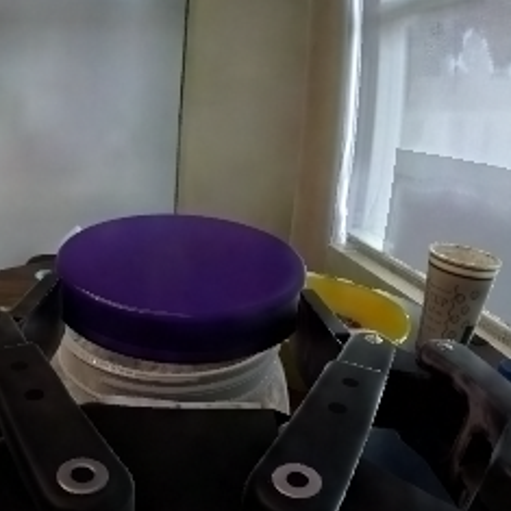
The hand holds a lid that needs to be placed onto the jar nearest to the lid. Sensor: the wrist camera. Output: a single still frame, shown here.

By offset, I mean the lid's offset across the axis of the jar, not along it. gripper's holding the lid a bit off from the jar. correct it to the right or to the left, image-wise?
to the left

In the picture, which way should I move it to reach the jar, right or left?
left

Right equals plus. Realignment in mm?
-3.2 mm

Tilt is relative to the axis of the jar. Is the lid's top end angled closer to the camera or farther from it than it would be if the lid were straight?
It's angled closer to the camera.

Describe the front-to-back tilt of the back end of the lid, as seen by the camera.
Leaning toward the camera

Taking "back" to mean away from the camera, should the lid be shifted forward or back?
back

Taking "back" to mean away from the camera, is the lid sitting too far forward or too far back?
too far forward

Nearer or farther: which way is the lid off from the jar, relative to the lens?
Nearer
